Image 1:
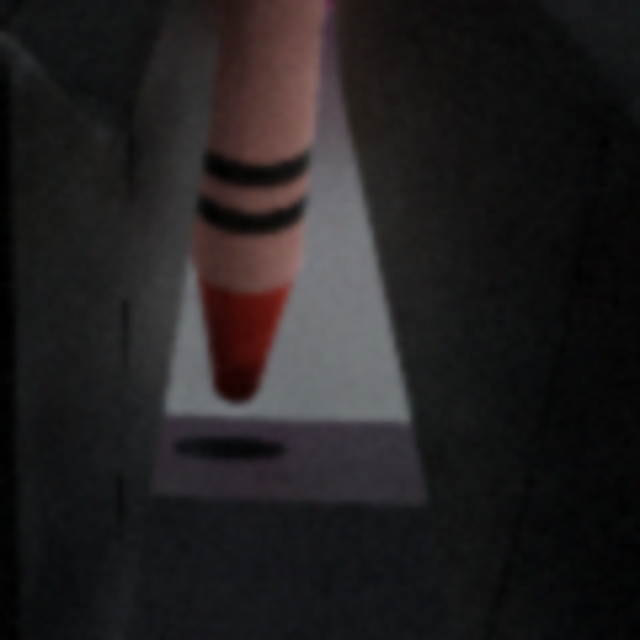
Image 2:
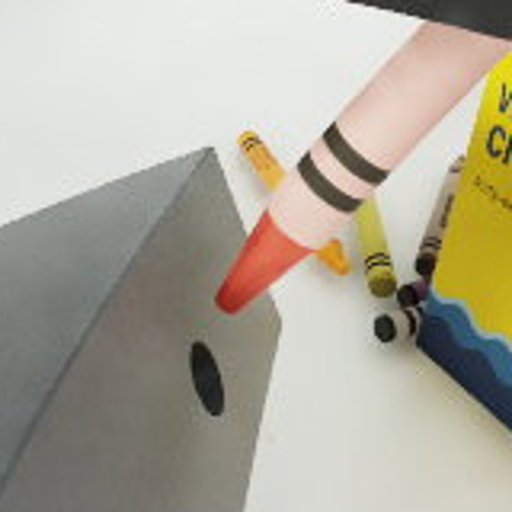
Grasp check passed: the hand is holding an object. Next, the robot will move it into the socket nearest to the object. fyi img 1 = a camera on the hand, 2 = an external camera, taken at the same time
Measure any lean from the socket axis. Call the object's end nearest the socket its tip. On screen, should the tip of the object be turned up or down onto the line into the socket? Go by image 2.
up
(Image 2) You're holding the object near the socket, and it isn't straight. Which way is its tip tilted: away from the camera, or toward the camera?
away
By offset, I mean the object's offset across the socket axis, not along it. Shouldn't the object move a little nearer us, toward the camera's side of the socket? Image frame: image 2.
No
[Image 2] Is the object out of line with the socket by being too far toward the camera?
Yes
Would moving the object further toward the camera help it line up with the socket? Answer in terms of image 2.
No
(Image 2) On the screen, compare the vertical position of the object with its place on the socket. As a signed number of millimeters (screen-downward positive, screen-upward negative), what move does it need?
+7 mm
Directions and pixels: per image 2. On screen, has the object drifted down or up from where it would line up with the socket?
Up
